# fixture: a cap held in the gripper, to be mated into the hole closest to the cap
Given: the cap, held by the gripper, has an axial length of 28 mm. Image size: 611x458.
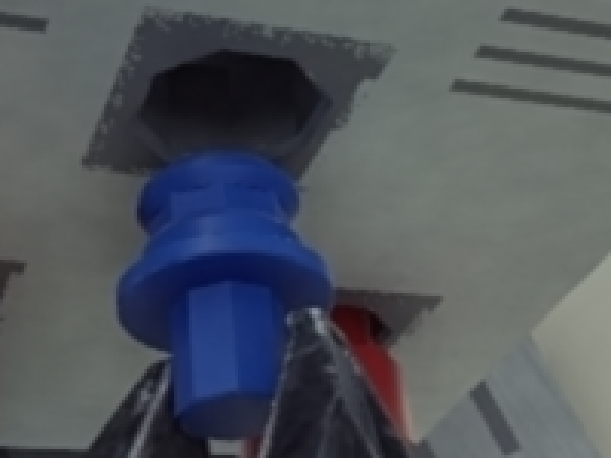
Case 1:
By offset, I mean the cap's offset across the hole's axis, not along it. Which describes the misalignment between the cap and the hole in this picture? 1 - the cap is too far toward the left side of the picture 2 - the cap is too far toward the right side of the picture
1

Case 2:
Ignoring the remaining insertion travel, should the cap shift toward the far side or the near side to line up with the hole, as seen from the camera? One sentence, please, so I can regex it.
It should shift toward the near side.

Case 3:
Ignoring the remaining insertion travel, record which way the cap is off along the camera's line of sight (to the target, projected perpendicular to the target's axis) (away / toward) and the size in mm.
Away, 8.9 mm
